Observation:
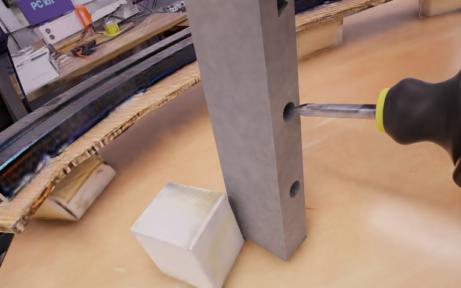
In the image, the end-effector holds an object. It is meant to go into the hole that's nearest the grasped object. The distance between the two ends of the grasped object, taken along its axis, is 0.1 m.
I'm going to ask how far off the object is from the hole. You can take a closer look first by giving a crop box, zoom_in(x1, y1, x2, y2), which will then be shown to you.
zoom_in(260, 50, 370, 160)
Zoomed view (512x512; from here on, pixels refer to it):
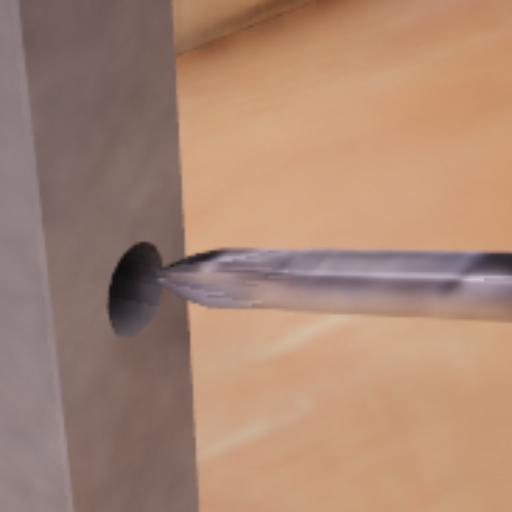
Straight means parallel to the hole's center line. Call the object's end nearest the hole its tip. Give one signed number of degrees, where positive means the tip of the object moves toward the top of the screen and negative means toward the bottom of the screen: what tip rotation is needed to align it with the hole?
8
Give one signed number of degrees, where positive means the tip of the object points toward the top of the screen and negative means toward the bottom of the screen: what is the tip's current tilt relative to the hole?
-8
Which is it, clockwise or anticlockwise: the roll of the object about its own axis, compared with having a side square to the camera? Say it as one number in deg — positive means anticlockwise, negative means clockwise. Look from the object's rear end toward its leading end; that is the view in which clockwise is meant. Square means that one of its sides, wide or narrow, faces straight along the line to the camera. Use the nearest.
25
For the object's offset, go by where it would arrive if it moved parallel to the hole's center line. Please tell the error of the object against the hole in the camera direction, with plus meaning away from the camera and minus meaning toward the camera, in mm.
-4 mm
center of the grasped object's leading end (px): (160, 276)
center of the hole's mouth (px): (135, 291)
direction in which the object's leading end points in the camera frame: [-0.73, -0.11, 0.67]
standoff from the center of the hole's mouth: 5 mm
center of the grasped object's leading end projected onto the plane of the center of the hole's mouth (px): (118, 267)
